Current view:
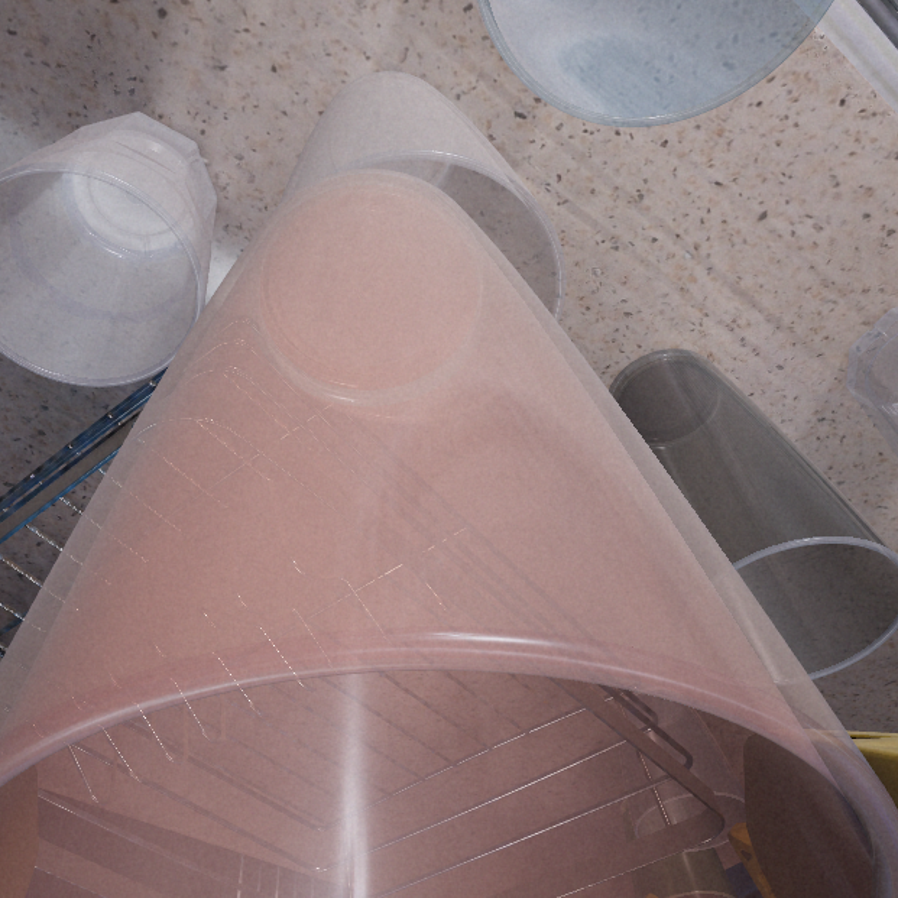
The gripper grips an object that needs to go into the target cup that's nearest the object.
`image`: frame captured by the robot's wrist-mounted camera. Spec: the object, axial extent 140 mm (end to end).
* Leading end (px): [368, 284]
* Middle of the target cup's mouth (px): [411, 303]
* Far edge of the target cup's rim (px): [420, 419]
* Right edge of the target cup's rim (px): [558, 288]
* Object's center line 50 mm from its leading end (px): [374, 396]
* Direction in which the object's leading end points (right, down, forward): [-0.02, -0.49, 0.87]
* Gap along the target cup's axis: 12.0 mm
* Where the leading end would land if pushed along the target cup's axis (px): [367, 262]
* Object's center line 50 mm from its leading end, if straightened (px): [374, 407]
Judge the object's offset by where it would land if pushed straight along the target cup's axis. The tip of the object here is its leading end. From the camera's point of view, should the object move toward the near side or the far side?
Toward the far side.
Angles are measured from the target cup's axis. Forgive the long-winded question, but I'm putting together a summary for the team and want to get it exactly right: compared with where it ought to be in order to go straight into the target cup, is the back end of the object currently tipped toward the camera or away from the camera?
Toward
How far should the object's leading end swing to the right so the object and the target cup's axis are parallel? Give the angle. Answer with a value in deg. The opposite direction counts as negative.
0
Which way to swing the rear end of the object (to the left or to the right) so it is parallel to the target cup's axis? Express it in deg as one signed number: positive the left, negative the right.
0
